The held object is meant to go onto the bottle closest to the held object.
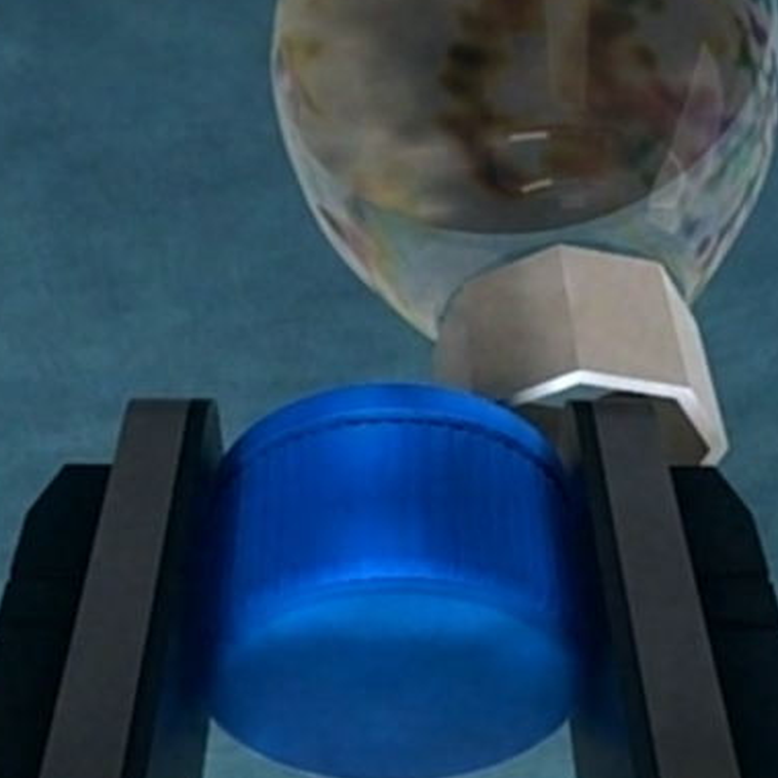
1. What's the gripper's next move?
Swing the held object's back end 5° away from the camera, pivoting on its leading end. Move the held object 17 mm right and 2 mm away from the camera. Then slide it straight on.
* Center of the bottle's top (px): (582, 462)
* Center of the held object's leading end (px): (390, 505)
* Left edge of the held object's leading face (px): (213, 520)
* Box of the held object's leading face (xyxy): [210, 381, 569, 609]
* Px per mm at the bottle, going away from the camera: 6.6
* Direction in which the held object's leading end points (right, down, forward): [-0.02, -0.66, 0.75]
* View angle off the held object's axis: 51°
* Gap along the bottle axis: 4 mm
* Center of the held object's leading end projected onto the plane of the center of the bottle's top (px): (389, 465)
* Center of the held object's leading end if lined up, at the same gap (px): (588, 502)
